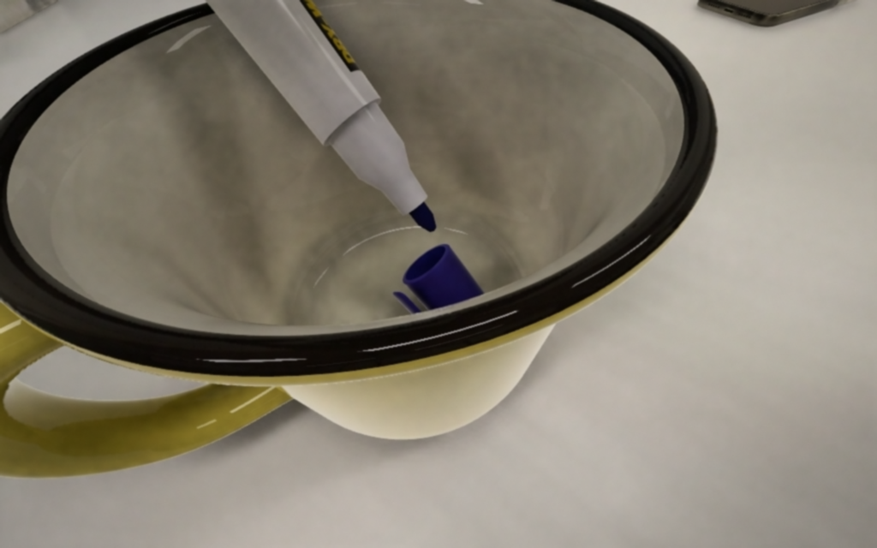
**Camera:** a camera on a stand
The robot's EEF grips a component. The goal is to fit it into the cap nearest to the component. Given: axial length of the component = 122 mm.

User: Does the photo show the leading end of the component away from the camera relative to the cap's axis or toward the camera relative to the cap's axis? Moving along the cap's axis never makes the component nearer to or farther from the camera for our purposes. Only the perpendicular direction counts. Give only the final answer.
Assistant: toward
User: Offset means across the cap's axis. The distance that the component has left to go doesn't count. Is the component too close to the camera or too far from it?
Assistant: Too close
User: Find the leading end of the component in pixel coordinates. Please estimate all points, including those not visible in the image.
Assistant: (434, 231)
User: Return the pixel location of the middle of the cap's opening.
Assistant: (425, 262)
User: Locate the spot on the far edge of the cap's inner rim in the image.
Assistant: (421, 256)
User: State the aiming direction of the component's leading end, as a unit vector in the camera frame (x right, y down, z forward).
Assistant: [0.58, 0.73, 0.36]
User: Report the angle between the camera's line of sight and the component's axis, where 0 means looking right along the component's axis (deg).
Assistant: 76
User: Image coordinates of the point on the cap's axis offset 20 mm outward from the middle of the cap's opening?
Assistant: (375, 201)
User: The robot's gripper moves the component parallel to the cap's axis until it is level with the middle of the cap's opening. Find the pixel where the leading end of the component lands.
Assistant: (450, 252)
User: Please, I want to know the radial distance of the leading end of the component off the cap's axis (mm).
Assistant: 8.9
